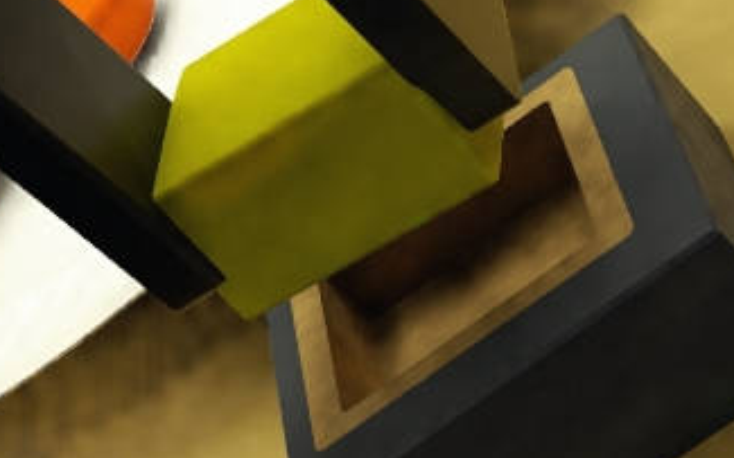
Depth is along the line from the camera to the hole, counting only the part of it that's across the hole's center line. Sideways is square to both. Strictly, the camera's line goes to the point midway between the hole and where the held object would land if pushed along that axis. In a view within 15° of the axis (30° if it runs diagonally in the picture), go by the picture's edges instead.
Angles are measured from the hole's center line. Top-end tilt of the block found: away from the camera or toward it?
The top end is tilted 5° away from the camera.
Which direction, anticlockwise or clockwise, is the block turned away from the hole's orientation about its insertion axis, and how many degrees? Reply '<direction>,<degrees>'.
clockwise,12
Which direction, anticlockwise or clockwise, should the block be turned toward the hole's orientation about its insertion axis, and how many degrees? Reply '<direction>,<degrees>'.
anticlockwise,12
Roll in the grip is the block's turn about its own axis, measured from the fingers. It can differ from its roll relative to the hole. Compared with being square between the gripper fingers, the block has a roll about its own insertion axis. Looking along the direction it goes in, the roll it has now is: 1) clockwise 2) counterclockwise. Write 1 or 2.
1
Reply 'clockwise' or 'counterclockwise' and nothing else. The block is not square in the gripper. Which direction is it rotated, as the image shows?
clockwise
